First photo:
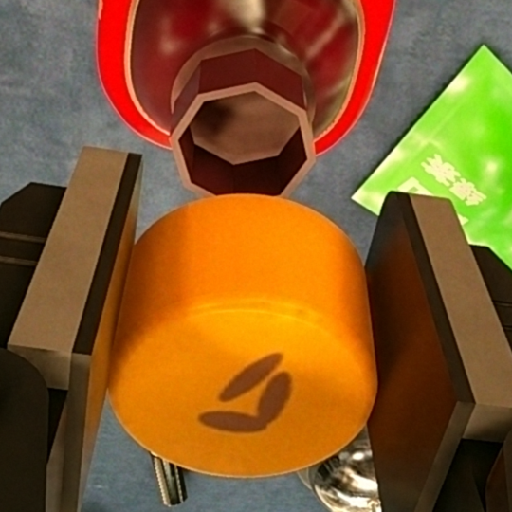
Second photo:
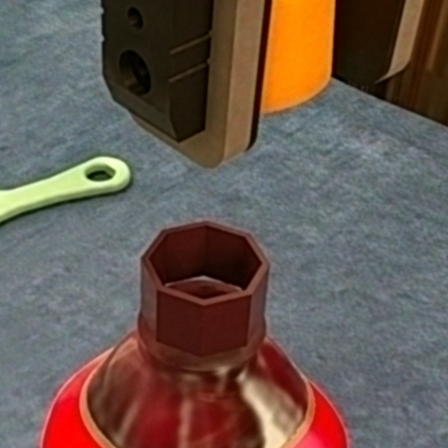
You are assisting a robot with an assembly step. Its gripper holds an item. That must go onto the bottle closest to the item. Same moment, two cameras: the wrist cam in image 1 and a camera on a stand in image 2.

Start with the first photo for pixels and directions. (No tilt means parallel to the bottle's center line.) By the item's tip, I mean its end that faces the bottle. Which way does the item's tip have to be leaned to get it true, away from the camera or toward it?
Away
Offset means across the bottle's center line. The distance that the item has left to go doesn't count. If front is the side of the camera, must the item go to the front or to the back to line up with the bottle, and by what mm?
To the back, 4.0 mm.
